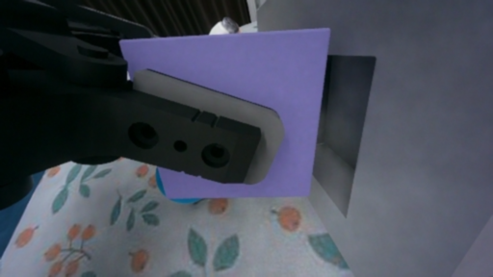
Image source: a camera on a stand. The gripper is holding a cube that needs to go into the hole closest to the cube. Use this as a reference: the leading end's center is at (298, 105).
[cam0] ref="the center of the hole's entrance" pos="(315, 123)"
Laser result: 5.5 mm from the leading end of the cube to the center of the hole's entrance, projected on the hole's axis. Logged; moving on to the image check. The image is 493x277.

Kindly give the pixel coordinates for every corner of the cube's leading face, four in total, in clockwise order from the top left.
(290, 39), (331, 27), (309, 197), (285, 135)

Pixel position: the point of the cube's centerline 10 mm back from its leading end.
(273, 106)

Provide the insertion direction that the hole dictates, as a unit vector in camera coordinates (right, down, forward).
[0.99, -0.15, 0.07]

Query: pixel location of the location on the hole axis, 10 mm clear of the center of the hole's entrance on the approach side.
(291, 127)

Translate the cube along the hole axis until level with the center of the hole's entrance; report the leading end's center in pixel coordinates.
(311, 103)

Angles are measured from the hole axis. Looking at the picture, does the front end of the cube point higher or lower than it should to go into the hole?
lower

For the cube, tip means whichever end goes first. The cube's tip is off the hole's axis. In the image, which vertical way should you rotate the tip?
Up

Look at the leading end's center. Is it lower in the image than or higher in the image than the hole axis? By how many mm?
8.1 mm higher

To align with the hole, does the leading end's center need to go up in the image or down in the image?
down

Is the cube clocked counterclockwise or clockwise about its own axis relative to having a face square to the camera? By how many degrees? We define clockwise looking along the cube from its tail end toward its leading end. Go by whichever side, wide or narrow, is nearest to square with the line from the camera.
16.1° clockwise

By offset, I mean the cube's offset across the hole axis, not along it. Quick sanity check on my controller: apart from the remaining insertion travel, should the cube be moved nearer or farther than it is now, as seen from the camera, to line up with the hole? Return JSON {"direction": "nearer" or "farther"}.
{"direction": "nearer"}

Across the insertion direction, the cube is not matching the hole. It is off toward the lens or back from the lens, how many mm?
Back from the lens, 1.7 mm.

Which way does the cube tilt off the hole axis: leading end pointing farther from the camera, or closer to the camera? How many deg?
7.5° closer

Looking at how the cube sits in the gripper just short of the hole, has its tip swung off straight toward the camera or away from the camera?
Its tip has swung 7.5° toward the camera.
